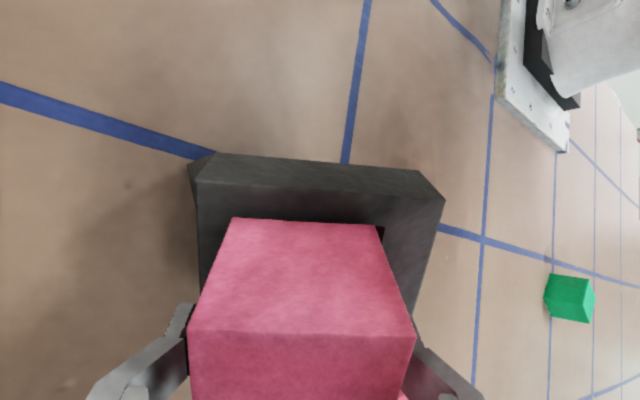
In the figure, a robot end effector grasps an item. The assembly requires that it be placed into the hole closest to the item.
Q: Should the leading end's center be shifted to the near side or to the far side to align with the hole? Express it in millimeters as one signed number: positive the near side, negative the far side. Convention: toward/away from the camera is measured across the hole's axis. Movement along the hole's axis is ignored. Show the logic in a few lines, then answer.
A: Leading end at [298, 277], hole at [304, 282]
Gap along the axis ≈ 1.7 mm
Pushed straight in, it lands at [298, 275]
Its miss has a component of 6.9 px to the near side
Scale that way ≈ 1.81 px/mm
Offset = 6.9 / 1.81 = 3.8 mm
Final answer: -3.8

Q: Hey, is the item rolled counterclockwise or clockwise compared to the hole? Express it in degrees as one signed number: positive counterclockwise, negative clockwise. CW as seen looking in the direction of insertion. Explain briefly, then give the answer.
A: Across its leading end, its midline runs from [230, 274] to [363, 281]
Matched to the hole, that would run from [230, 274] to [363, 281]
So it's rolled about 0°
Final answer: 0
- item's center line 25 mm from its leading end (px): [297, 320]
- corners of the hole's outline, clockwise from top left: [234, 215], [385, 226], [361, 336], [234, 331]
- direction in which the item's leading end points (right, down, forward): [-0.06, -0.43, 0.90]
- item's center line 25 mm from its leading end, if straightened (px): [297, 320]
